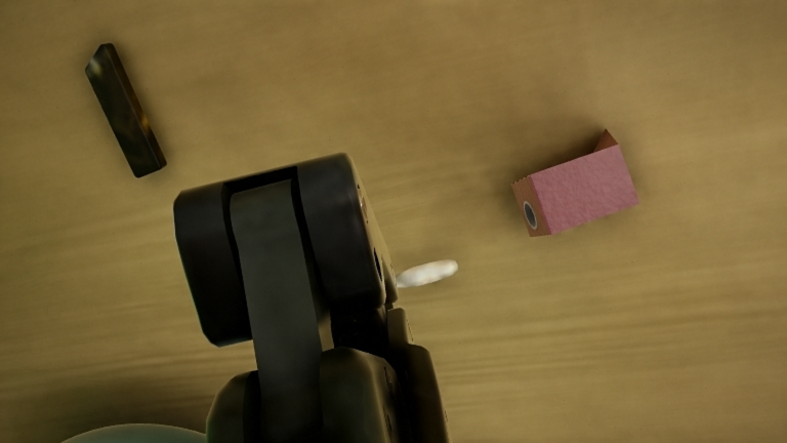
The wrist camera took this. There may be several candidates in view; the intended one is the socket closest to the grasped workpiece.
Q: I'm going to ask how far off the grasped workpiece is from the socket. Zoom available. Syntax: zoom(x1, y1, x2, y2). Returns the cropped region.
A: zoom(400, 140, 580, 320)
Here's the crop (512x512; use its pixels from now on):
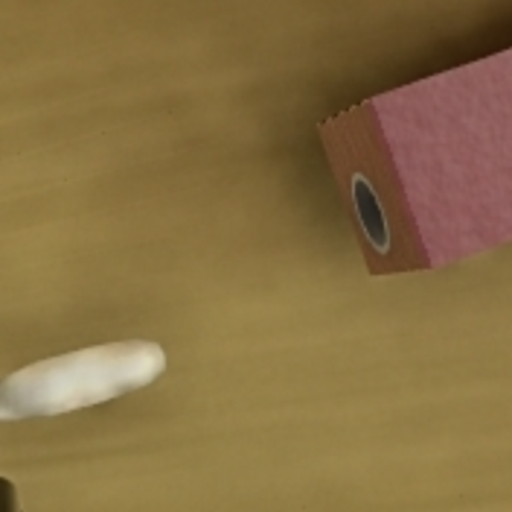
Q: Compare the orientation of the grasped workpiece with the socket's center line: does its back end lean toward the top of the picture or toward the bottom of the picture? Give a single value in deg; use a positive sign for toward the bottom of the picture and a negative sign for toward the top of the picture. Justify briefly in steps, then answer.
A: Leading end at [164, 354]
10 mm back along its center line: [79, 379]
If it were straight, that would be at [81, 384]
The difference has a component of 5.9 px toward the top of the picture
At about 9.05 px/mm, that's 5.9 / 9.05 = 0.7 mm
Its back end leans asin(0.7 / 10) = 4° that way, so its leading end points toward the bottom of the picture
Answer: -4
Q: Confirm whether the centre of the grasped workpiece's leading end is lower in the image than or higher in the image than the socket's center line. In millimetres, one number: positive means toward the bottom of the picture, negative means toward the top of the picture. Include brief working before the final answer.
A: Leading end at [164, 354], socket at [370, 213]
Gap along the axis ≈ 25.5 mm
Pushed straight in, it lands at [376, 279]
Its miss has a component of 64.5 px toward the bottom of the picture
Scale that way ≈ 9.08 px/mm
Offset = 64.5 / 9.08 = 7.1 mm
Answer: 7.1
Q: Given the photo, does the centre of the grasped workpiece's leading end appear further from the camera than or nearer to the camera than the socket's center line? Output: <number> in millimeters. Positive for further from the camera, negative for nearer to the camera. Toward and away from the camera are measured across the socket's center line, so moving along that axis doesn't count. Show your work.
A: Leading end at [164, 354], socket at [370, 213]
Gap along the axis ≈ 25.5 mm
Pushed straight in, it lands at [376, 279]
Its miss has a component of 17.2 px further from the camera
Scale that way ≈ 2.55 px/mm
Offset = 17.2 / 2.55 = 6.7 mm
Answer: 6.7
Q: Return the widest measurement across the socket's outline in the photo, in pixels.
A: 72
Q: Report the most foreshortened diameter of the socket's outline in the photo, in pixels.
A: 21
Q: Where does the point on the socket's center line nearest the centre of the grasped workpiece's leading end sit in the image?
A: [151, 290]
